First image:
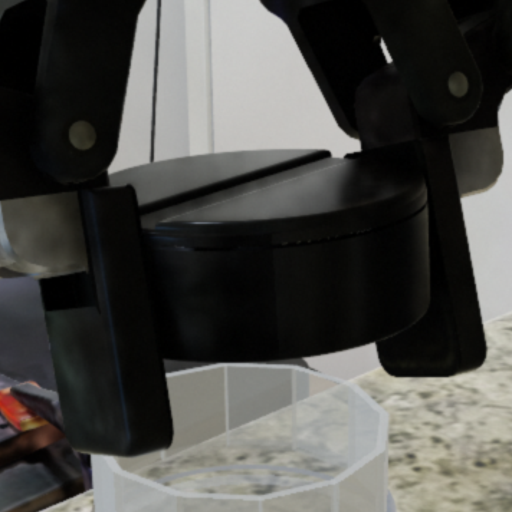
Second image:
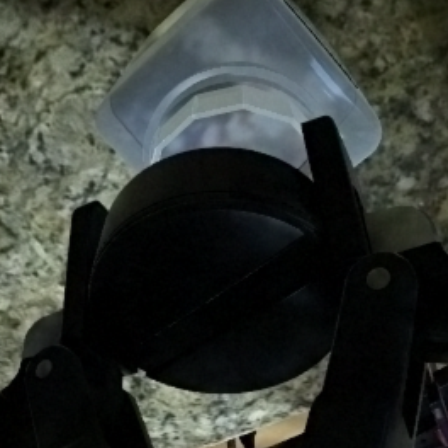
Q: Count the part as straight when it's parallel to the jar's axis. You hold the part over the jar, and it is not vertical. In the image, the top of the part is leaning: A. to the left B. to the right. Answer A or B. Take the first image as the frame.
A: A
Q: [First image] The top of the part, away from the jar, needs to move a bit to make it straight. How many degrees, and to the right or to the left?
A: 2° to the right
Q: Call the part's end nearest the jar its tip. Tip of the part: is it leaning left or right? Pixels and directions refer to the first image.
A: Right.
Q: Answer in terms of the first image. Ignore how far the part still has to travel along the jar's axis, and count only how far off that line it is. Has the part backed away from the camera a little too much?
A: Yes
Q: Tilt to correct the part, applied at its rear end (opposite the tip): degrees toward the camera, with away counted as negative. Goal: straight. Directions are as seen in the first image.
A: 7°
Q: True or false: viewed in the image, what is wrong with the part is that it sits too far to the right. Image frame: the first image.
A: True
